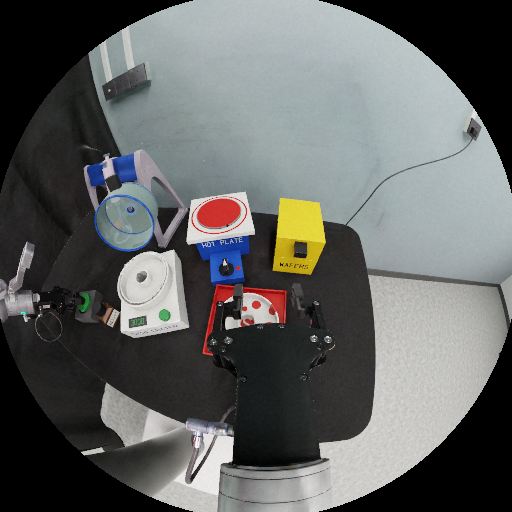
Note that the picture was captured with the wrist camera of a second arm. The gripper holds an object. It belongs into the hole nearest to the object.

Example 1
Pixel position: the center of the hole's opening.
(84, 304)

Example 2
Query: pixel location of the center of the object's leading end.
(85, 302)

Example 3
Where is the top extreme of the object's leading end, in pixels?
(88, 294)

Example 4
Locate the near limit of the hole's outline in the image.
(88, 307)

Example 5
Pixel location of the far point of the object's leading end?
(80, 300)

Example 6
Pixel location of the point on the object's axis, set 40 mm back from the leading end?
(75, 296)

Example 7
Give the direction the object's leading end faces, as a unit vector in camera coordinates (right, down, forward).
[0.01, 0.56, 0.83]

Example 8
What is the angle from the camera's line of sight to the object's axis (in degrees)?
54 degrees

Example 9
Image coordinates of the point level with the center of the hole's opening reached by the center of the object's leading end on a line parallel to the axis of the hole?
(86, 303)

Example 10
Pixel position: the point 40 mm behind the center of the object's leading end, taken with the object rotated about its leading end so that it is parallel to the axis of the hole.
(75, 296)

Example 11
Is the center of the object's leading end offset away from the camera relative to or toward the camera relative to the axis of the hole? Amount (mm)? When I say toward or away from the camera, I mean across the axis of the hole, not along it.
Hard to tell from this view: somewhere between 24.0 mm toward and 2.0 mm toward. I'd look again from closer, or from another side.
